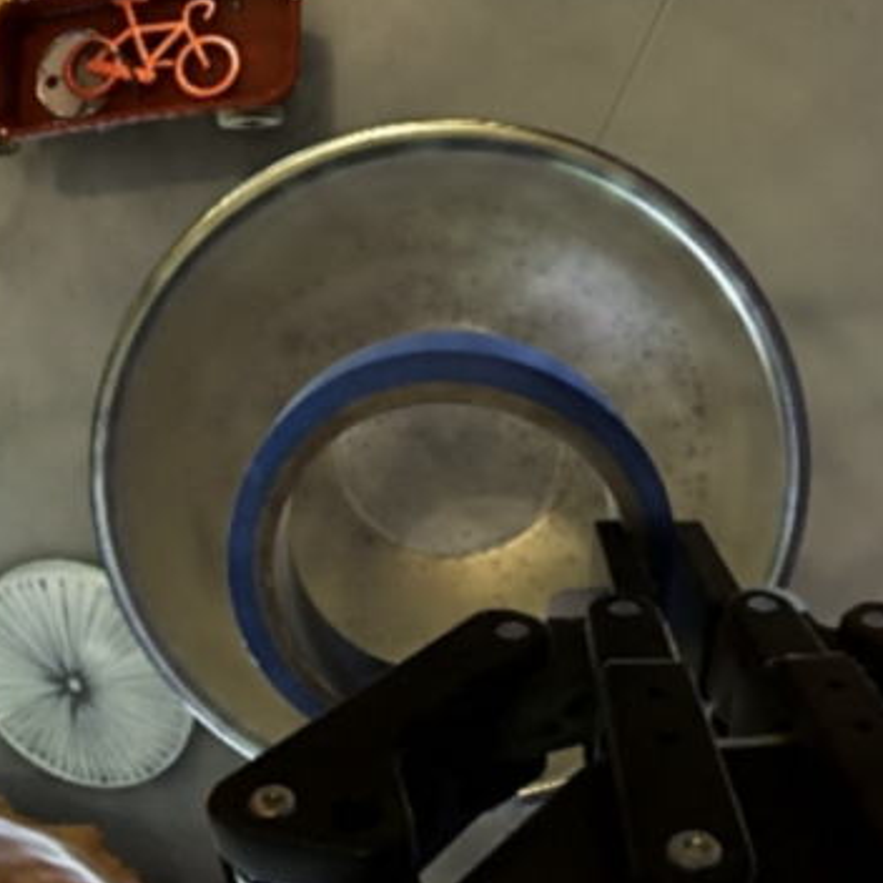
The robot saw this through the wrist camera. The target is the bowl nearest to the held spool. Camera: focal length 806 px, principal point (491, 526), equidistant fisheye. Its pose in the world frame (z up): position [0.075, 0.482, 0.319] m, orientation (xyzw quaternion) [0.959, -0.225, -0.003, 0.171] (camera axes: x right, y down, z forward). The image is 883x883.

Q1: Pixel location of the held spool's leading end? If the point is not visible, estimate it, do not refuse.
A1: (449, 536)
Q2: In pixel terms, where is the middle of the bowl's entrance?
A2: (454, 510)
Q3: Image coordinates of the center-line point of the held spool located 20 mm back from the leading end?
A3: (449, 575)
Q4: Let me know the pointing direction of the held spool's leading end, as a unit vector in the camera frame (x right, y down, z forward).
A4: [-0.05, -0.39, 0.92]
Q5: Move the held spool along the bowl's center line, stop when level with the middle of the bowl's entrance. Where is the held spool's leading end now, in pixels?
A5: (447, 505)
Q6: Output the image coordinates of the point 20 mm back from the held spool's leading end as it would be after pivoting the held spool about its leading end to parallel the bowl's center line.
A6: (451, 569)
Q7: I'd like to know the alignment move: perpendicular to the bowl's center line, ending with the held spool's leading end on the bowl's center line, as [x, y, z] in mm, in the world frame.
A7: [0.9, -2.2, 0.0]
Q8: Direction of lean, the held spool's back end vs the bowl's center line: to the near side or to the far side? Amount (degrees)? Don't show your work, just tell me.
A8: Far side, 3.5°
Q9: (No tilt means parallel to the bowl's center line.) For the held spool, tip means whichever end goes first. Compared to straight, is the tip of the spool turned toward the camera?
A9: Yes
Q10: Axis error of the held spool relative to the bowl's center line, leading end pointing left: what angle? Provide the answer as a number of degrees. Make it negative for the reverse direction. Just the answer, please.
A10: -1.7
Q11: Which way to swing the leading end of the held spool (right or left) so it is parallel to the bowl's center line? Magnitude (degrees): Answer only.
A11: Left, 1.7°
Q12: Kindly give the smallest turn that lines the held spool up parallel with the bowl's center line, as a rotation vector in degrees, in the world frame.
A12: [-3, 3, 0]
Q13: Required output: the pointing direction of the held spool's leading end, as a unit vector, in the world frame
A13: [0.05, 0.04, -1.00]
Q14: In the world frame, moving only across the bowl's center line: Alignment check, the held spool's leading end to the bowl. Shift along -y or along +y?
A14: -y
